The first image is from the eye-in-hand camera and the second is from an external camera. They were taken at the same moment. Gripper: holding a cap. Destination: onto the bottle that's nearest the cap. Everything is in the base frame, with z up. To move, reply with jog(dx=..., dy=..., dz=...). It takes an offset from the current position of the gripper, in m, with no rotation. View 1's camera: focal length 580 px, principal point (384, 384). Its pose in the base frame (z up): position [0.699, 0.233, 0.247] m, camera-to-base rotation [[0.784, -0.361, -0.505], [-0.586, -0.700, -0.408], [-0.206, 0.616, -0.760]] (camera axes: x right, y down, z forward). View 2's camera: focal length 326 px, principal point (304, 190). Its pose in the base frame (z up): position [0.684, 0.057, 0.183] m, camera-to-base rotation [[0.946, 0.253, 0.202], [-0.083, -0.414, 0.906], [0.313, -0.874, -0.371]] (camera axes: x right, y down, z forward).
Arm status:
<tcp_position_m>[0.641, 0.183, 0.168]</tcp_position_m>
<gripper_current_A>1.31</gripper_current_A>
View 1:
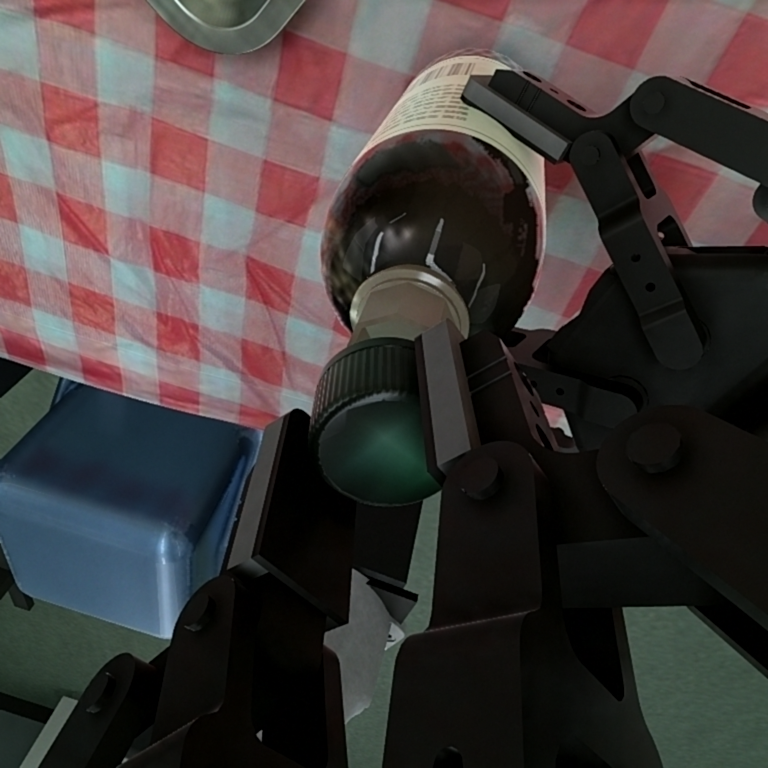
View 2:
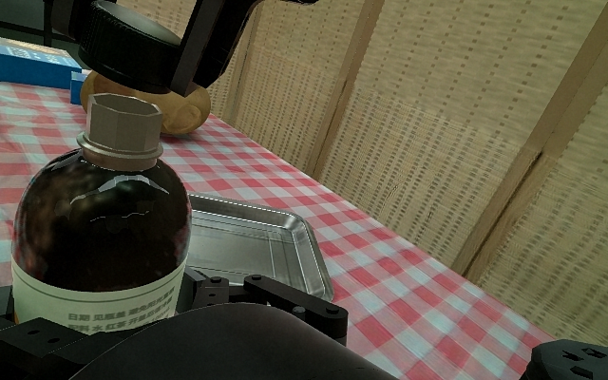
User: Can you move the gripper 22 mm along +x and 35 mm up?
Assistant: jog(dx=0.022, dy=0.000, dz=0.035)
